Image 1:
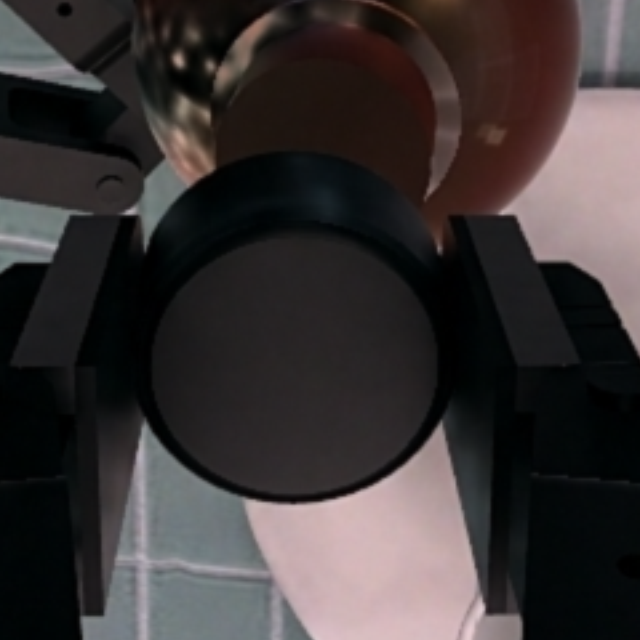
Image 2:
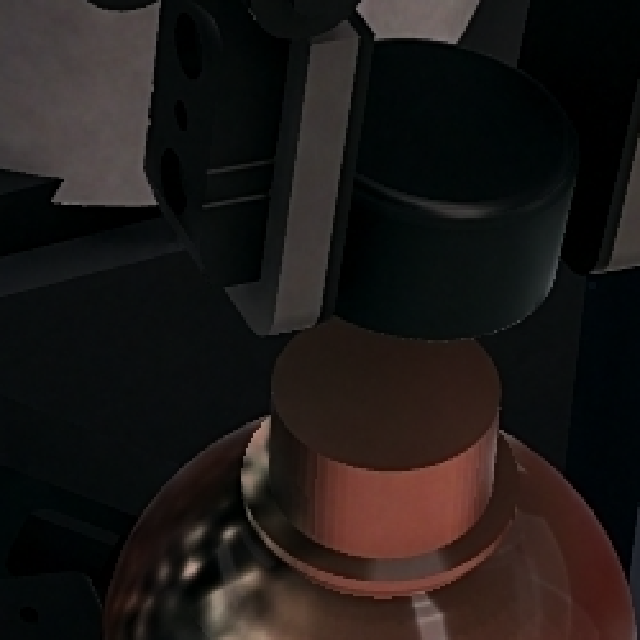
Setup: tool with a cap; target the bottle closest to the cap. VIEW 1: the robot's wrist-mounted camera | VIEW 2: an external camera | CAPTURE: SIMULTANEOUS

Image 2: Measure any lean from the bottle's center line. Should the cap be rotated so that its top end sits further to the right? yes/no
no

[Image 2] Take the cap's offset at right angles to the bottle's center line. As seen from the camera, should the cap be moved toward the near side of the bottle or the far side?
far

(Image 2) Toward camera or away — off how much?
3.8 mm toward the camera.

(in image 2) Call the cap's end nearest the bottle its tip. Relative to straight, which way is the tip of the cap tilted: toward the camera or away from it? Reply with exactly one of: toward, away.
toward

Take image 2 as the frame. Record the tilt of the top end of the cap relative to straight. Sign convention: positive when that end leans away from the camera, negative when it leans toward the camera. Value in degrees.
5°

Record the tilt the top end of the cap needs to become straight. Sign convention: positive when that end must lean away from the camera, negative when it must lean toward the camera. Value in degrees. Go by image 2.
-5°

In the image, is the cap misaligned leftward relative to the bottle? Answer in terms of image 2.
No

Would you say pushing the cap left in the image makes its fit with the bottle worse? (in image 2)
No
